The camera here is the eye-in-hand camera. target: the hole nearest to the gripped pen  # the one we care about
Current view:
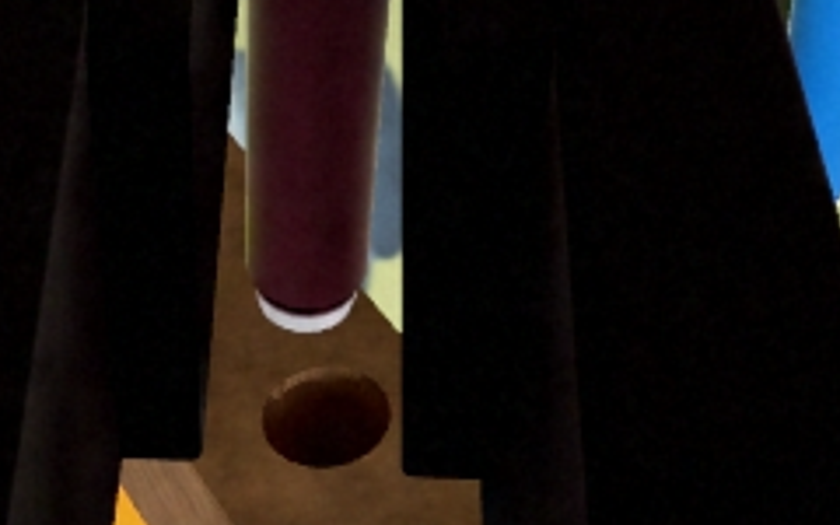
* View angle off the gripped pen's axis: 37°
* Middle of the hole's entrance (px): (326, 416)
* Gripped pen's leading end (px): (305, 306)
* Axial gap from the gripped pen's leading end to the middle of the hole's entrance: 11.8 mm
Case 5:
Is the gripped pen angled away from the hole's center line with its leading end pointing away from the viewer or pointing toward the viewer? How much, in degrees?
6° away
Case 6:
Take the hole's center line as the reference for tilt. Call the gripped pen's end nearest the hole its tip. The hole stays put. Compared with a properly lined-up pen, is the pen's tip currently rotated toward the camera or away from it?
The tip is rotated 6° away from the camera.
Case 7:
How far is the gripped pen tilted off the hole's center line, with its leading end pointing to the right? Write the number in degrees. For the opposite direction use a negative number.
-6
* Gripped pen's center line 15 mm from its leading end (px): (311, 156)
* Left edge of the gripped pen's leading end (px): (257, 309)
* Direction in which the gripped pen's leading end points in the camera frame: [-0.04, 0.63, 0.78]
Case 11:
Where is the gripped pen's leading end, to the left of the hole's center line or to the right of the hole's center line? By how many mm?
0.5 mm left
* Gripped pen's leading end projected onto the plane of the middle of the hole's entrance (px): (320, 417)
